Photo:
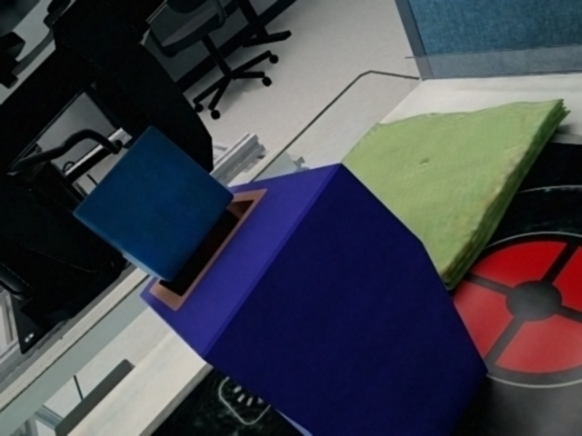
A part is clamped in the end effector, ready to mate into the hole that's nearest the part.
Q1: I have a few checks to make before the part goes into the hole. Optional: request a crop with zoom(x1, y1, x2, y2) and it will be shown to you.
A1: zoom(50, 110, 310, 370)
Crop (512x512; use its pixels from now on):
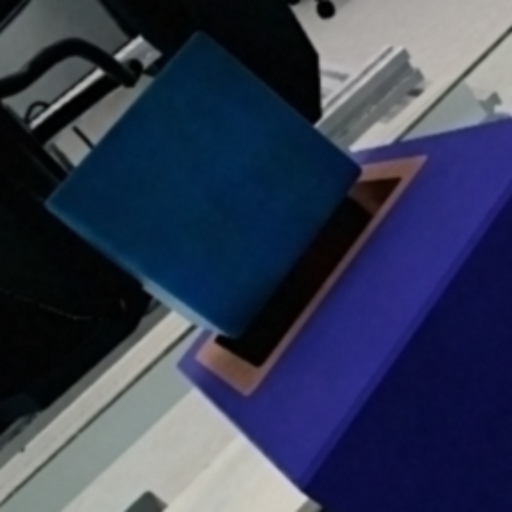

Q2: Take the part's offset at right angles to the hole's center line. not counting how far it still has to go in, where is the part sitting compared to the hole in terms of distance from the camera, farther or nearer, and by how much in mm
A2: nearer, 2.0 mm

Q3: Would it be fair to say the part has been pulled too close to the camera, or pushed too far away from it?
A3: pulled

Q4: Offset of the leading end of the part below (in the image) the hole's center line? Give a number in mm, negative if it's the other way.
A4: 0.9

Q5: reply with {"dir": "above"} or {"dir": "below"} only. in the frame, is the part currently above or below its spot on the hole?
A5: {"dir": "below"}
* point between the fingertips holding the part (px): [223, 212]
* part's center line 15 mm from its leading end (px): [195, 190]
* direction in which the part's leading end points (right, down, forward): [0.71, 0.62, 0.34]
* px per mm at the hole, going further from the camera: 1.5
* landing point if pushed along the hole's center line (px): [300, 271]
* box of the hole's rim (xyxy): [212, 175, 405, 370]
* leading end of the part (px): [275, 252]

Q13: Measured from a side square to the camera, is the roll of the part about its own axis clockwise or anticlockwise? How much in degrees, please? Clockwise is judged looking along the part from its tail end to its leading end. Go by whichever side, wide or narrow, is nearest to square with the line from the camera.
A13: 9° anticlockwise
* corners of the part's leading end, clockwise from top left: [306, 181], [368, 168], [236, 343], [194, 326]
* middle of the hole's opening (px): [301, 264]
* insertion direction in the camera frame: [0.71, 0.62, 0.33]
